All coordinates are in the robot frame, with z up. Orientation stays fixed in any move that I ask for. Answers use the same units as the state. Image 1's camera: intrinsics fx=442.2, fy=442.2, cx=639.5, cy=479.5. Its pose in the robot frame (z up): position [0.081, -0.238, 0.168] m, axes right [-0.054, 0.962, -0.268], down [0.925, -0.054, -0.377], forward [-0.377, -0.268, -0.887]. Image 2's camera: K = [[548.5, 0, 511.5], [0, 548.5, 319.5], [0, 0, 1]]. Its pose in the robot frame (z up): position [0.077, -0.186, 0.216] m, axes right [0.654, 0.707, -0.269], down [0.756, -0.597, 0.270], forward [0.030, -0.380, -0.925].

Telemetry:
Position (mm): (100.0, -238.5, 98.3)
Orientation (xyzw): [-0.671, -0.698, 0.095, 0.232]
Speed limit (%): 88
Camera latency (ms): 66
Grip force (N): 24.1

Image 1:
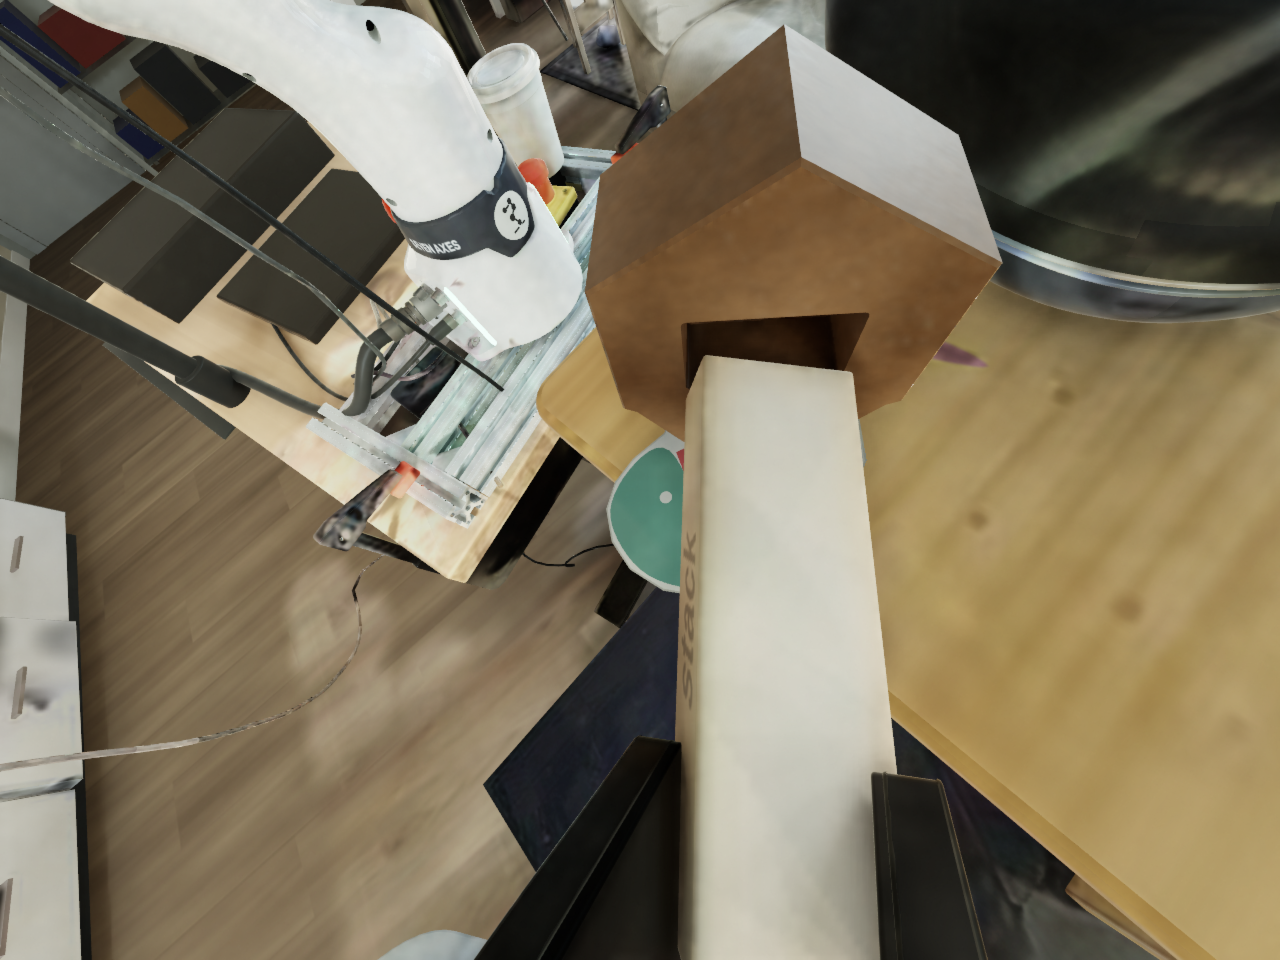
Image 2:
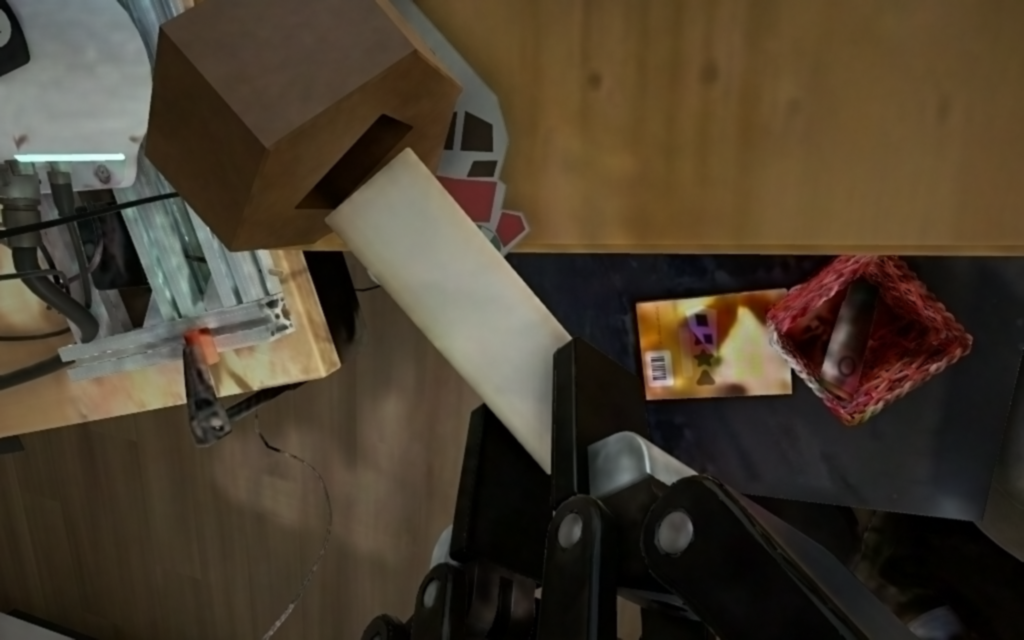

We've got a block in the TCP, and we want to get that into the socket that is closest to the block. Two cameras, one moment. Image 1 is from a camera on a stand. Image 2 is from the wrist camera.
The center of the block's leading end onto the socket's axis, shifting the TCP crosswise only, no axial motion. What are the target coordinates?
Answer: (100.0, -237.8, 98.6)
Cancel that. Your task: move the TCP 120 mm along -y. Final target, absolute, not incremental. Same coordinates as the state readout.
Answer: (100.0, -358.5, 98.3)
